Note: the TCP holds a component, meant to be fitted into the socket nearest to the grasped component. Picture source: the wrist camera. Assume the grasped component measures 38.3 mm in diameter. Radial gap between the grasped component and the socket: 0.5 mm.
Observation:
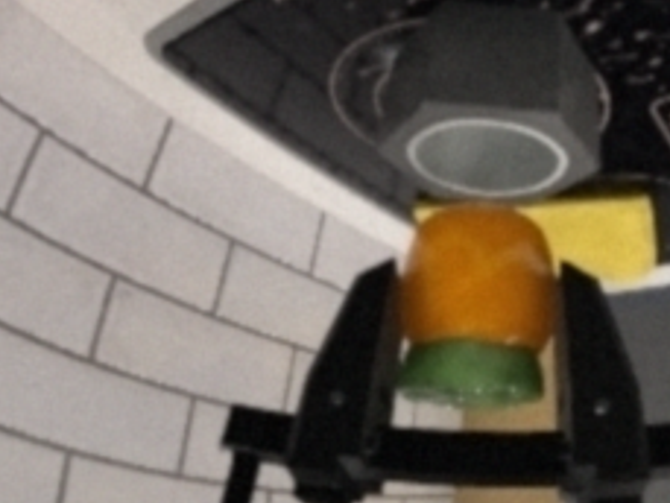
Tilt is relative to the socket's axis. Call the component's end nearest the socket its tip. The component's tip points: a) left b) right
a
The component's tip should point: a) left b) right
b
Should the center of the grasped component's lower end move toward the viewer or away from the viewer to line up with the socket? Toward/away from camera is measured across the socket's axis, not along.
toward
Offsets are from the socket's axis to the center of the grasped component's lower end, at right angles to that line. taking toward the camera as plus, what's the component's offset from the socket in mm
-2.9 mm
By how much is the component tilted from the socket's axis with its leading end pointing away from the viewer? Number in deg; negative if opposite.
+5
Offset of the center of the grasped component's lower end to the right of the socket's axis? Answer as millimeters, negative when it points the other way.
+0.3
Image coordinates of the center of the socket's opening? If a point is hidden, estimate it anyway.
(487, 161)
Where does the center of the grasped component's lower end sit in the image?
(482, 226)
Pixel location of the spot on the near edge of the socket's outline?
(490, 124)
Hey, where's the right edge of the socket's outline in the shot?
(559, 167)
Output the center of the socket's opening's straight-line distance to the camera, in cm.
15.7 cm
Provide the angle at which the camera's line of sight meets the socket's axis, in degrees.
62°
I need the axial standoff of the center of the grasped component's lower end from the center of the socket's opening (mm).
17.9 mm
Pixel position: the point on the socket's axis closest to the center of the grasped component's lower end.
(481, 222)
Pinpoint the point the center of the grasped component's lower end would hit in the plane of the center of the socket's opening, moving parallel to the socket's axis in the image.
(487, 166)
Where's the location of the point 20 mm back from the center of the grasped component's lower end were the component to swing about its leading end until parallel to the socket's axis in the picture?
(475, 299)
